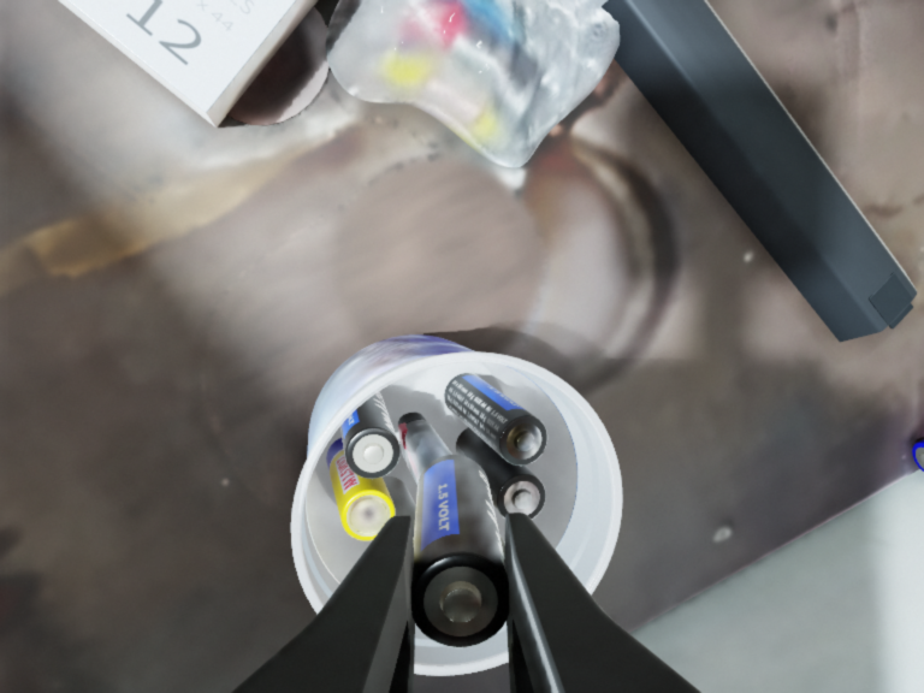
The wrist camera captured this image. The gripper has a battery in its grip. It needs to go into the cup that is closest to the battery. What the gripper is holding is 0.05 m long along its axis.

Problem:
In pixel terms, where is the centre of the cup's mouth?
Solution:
(465, 520)

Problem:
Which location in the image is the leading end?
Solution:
(453, 488)

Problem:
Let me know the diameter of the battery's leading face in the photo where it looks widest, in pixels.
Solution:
71 px

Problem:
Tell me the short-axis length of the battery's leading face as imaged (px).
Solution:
68 px

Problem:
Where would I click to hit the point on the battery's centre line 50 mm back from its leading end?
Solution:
(461, 605)

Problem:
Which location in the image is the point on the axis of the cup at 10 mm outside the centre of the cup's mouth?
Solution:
(476, 537)

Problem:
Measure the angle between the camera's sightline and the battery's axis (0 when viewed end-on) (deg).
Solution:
18°

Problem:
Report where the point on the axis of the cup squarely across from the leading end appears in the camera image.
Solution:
(499, 574)

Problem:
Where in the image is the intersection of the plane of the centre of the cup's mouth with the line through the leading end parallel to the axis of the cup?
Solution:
(425, 445)

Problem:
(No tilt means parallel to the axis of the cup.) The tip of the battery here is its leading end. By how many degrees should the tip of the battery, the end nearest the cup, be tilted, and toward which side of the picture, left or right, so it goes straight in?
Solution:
12° to the left

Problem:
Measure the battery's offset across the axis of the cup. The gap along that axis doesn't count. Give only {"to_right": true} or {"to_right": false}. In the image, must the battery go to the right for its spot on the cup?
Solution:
{"to_right": true}

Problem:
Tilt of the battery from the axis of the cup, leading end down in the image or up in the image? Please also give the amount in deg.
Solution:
down, 3°

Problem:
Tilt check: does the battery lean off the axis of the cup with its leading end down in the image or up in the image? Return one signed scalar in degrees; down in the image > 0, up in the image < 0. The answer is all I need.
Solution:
3

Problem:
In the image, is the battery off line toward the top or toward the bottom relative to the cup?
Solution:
Toward the top

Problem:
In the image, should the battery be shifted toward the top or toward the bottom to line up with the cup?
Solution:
Toward the bottom
